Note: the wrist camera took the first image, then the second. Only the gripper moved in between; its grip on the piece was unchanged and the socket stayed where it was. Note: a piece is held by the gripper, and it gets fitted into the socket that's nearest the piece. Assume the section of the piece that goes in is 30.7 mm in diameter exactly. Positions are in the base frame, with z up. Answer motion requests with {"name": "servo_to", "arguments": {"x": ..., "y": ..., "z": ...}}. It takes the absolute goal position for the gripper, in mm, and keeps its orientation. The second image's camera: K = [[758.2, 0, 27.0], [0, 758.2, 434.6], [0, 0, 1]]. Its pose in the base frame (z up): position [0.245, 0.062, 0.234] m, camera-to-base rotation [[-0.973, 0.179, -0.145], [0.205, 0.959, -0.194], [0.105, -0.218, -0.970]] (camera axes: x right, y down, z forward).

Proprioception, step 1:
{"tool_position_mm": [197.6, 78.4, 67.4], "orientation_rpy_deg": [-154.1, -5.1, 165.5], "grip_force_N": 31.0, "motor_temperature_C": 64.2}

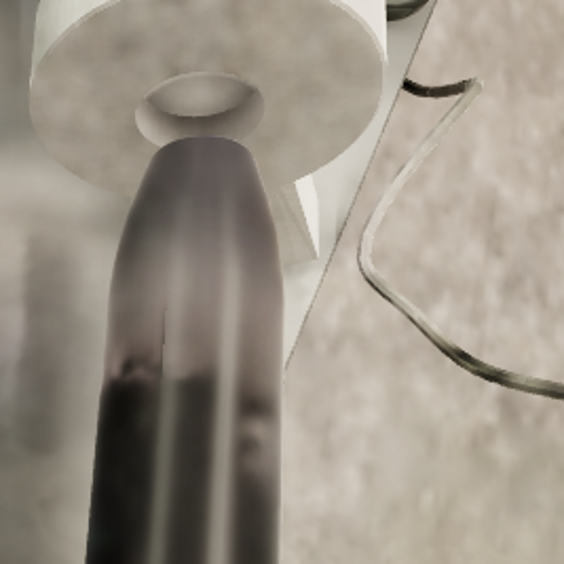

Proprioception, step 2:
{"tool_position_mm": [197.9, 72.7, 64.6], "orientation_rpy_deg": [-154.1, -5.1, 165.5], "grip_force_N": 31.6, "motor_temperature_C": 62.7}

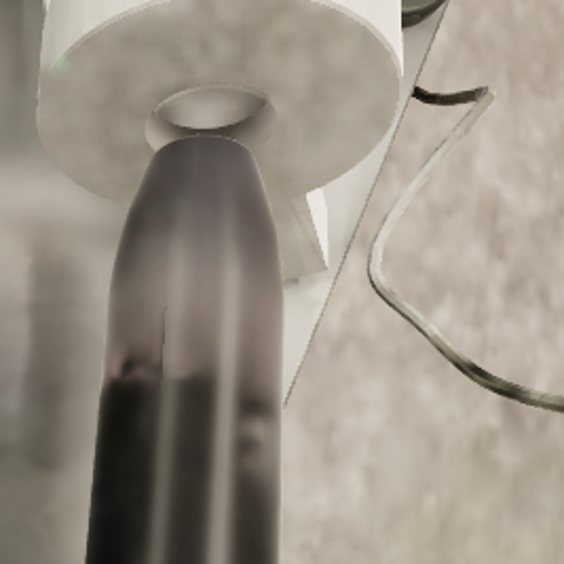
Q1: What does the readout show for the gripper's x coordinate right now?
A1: 197.9 mm
